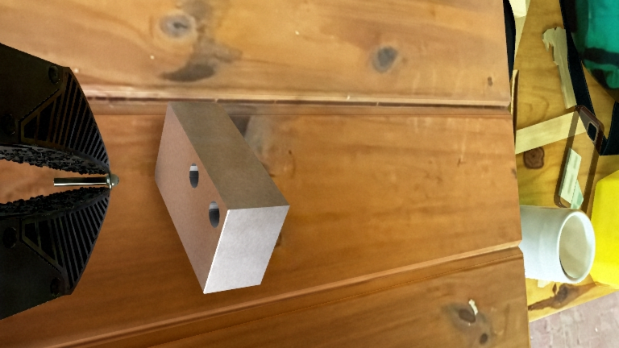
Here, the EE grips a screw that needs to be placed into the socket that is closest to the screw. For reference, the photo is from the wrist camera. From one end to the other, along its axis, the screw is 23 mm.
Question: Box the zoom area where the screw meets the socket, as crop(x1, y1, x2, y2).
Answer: crop(40, 70, 260, 290)
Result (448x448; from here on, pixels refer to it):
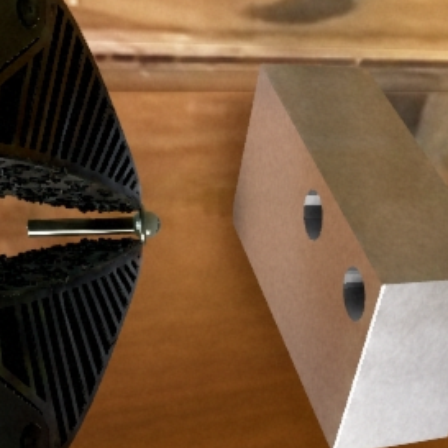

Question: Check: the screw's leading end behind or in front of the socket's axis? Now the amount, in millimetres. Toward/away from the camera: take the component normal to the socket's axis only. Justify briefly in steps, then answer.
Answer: Leading end at [160, 223], socket at [312, 215]
Gap along the axis ≈ 33.1 mm
Pushed straight in, it lands at [326, 218]
Its miss has a component of 13.1 px toward the viewer
Scale that way ≈ 1.76 px/mm
Offset = 13.1 / 1.76 = 7.4 mm
So: In front, 7.4 mm

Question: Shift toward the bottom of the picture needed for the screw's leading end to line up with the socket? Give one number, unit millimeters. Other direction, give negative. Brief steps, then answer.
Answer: Leading end at [160, 223], socket at [312, 215]
Gap along the axis ≈ 33.1 mm
Pushed straight in, it lands at [326, 218]
Its miss has a component of 3.8 px toward the bottom of the picture
Scale that way ≈ 4.74 px/mm
Offset = 3.8 / 4.74 = 0.8 mm
So: -0.8

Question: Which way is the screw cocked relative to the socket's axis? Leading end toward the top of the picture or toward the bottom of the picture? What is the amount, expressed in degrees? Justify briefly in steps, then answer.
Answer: Leading end at [160, 223]
20 mm back along its center line: [44, 228]
If it were straight, that would be at [45, 227]
The difference has a component of 0.3 px toward the bottom of the picture
At about 5.51 px/mm, that's 0.3 / 5.51 = 0.1 mm
Its tail end leans asin(0.1 / 20) = 0° that way
So: 0°

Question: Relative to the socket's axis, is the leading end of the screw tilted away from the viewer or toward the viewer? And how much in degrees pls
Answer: Toward, 12°

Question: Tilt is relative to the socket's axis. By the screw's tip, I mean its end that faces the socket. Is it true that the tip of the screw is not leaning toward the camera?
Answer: No
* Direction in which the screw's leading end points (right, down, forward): [0.93, -0.03, 0.37]
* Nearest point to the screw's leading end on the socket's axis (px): [151, 220]
